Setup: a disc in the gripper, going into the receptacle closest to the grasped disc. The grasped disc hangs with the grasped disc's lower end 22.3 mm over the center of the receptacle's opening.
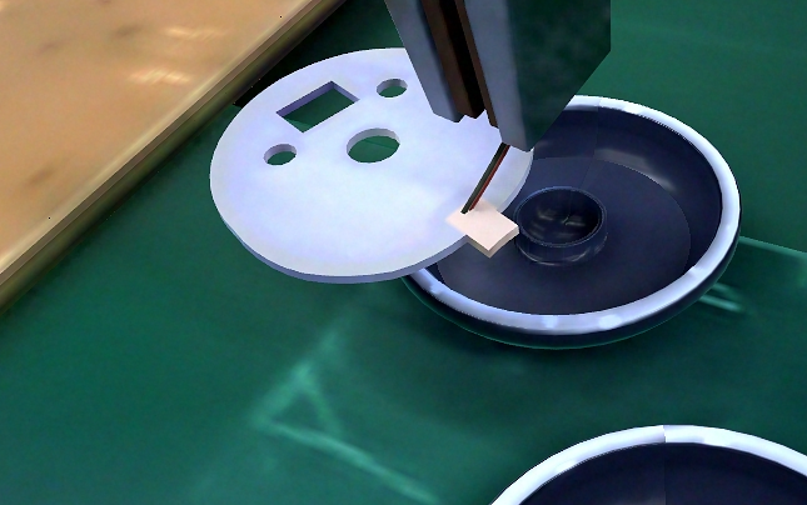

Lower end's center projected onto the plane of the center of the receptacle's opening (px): (405, 253)
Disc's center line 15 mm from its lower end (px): (367, 80)
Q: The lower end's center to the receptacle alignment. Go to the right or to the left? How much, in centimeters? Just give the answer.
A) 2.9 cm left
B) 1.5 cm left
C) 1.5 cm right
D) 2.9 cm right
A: D
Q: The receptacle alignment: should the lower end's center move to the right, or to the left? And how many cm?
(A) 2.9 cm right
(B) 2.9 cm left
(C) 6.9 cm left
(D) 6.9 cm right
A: A
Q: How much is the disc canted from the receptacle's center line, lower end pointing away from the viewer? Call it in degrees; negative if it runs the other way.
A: 1
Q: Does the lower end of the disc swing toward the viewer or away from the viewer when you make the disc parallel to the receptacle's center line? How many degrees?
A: 1 degree toward
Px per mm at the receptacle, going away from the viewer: 3.5
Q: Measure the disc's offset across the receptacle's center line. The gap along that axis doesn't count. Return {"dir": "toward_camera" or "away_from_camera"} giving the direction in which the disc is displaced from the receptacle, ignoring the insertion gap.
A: {"dir": "toward_camera"}
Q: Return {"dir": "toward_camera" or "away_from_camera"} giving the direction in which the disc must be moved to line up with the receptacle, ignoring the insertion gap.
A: {"dir": "away_from_camera"}
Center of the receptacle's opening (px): (558, 198)
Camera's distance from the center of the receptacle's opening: 17.0 cm
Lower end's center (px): (384, 156)
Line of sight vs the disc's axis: 51 degrees
